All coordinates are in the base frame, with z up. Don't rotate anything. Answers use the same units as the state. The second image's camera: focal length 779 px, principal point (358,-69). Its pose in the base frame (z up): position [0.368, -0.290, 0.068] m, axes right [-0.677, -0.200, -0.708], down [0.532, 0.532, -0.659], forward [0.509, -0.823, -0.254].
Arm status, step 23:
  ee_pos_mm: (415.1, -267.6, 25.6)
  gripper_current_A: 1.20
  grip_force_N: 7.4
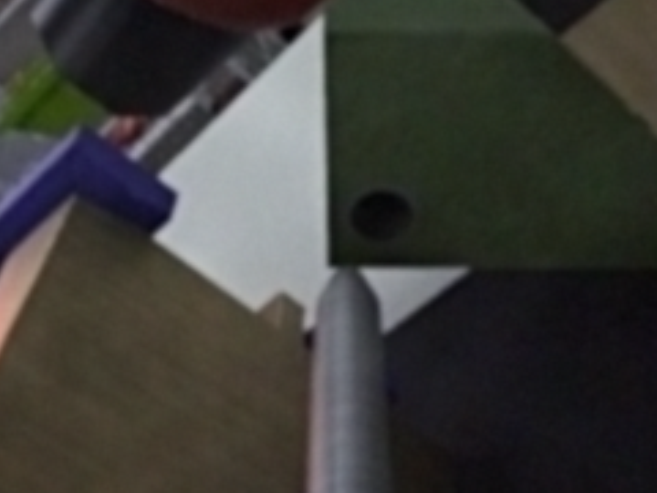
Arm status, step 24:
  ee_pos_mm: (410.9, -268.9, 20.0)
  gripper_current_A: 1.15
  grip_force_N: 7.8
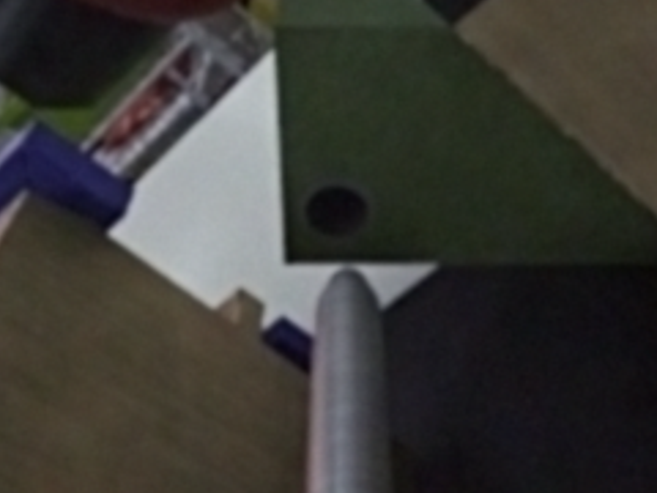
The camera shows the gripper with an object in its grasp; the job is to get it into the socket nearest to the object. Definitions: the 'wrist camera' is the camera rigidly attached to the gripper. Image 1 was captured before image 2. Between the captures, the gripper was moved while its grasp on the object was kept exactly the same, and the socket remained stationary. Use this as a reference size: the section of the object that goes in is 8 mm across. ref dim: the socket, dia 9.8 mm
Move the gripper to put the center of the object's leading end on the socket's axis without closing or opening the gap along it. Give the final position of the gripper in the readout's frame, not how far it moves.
(416.2, -267.3, 17.1)
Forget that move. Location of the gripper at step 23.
(415.1, -267.6, 25.6)
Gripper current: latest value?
1.15 A
